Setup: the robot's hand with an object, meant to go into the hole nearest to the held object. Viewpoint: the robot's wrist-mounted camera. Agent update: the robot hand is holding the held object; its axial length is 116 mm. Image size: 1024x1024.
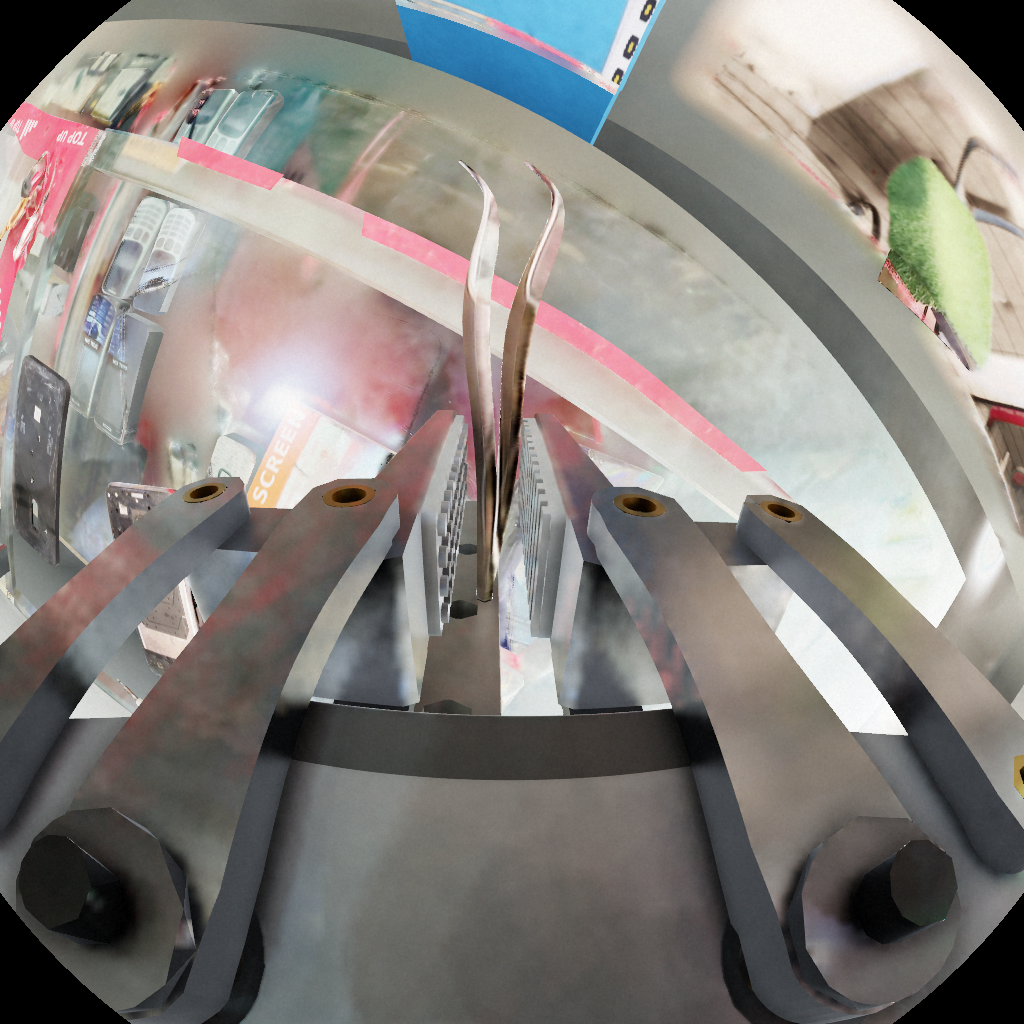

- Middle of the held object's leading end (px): (484, 597)
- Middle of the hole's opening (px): (459, 609)
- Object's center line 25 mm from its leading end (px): (489, 525)
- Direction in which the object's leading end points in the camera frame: [-0.09, 0.87, 0.49]
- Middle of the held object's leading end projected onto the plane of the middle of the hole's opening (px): (484, 600)
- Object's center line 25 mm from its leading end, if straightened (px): (487, 518)

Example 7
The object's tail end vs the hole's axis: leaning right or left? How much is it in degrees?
1 deg right

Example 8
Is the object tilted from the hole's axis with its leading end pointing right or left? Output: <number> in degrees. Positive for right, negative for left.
-1

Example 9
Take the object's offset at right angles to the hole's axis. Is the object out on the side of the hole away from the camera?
Yes

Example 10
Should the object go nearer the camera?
Yes

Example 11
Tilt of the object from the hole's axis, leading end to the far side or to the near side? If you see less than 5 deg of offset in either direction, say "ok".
Far side
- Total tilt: 10 deg
